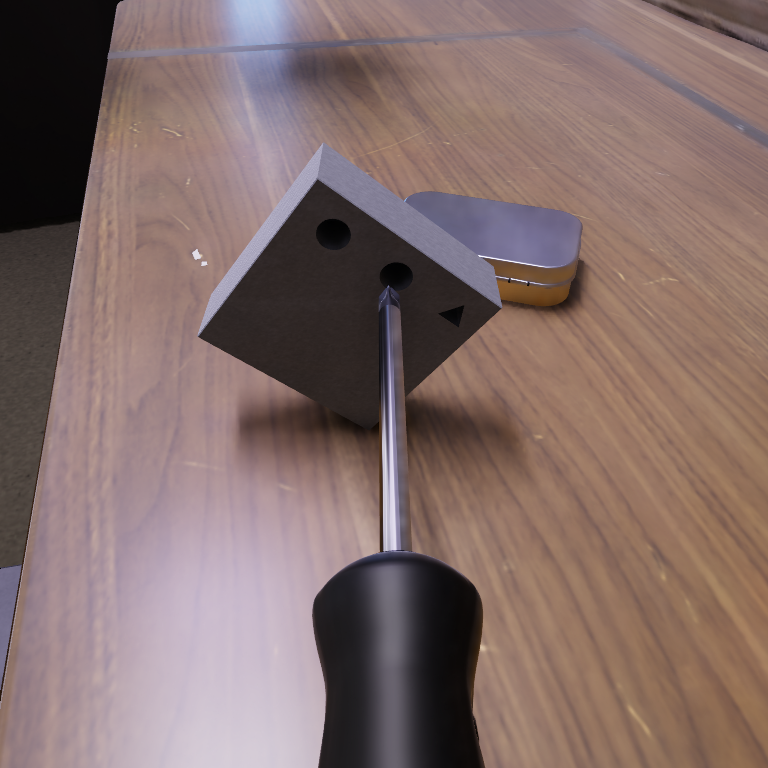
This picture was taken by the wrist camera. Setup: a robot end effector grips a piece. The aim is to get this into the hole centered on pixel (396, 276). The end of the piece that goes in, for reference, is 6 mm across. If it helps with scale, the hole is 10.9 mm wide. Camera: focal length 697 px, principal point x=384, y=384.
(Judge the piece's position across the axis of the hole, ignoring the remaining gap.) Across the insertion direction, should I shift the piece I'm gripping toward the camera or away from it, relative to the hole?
I should shift it away from the camera.
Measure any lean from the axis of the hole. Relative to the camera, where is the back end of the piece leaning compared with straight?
Toward the camera
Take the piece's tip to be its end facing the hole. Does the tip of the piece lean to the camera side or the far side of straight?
It leans to the far side, by 3°.
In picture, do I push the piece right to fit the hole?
Yes
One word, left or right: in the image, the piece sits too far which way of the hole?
left
